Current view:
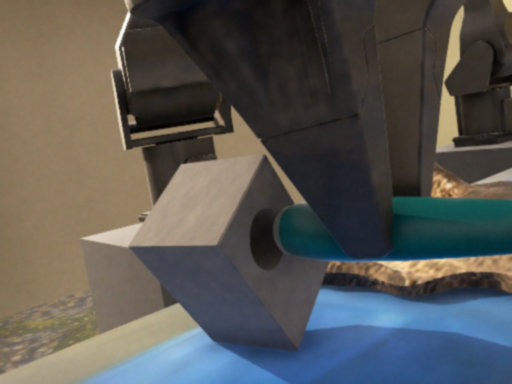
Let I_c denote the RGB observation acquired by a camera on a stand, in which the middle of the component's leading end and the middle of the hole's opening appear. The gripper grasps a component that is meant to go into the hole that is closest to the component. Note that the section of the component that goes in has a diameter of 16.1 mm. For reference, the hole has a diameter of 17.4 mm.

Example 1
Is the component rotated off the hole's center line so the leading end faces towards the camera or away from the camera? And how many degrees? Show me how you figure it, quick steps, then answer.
Leading end at x=284, y=230
50 mm back along its center line: x=459, y=227
If it were straight, that would be at x=468, y=225
The difference has a component of 7.2 px towards the camera
At about 1.15 px/mm, that's 7.2 / 1.15 = 6.3 mm
Its back end leans asin(6.3 / 50) = 7° that way, so its leading end points away from the camera
So: away, 7°
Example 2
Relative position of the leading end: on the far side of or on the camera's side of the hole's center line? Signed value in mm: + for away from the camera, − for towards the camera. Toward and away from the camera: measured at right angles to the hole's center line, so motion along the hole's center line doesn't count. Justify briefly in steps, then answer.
Leading end at x=284, y=230, hole at x=267, y=239
Gap along the axis ≈ 2.9 mm
Pushed straight in, it lands at x=276, y=230
Its miss has a component of 8.6 px away from the camera
Scale that way ≈ 1.94 px/mm
Offset = 8.6 / 1.94 = 4.4 mm
So: +4.4
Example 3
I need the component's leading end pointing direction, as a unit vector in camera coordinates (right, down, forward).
[-0.74, 0.06, 0.67]
